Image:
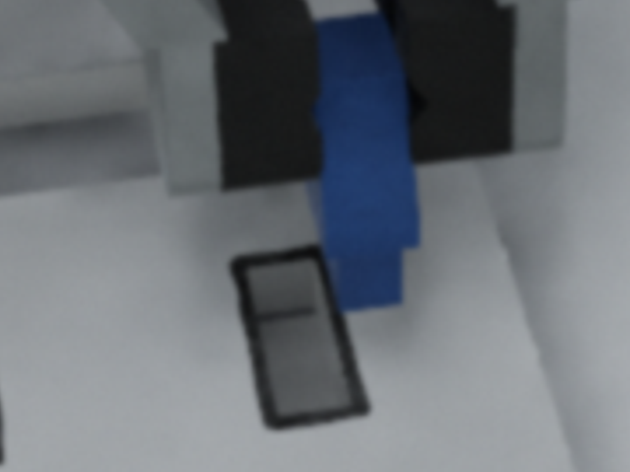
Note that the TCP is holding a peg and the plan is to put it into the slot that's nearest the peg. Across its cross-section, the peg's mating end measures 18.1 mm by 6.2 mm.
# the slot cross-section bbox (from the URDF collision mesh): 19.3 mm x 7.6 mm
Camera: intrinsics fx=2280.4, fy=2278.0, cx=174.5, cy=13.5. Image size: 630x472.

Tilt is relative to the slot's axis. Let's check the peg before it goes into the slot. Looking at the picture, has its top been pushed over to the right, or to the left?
Left
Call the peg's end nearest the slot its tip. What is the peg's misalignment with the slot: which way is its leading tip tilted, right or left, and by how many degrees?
Right, 2 degrees
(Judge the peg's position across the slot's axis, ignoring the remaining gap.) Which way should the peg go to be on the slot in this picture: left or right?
left
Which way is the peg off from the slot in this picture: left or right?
right
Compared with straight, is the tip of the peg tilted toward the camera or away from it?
The tip is tilted 7° toward the camera.
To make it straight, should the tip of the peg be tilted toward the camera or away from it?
The tip should be tilted 7° away from the camera.
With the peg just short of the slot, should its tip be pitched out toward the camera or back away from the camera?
Back away from the camera
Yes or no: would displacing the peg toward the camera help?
Yes
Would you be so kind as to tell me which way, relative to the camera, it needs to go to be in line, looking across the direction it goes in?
Toward the camera
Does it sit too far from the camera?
Yes.
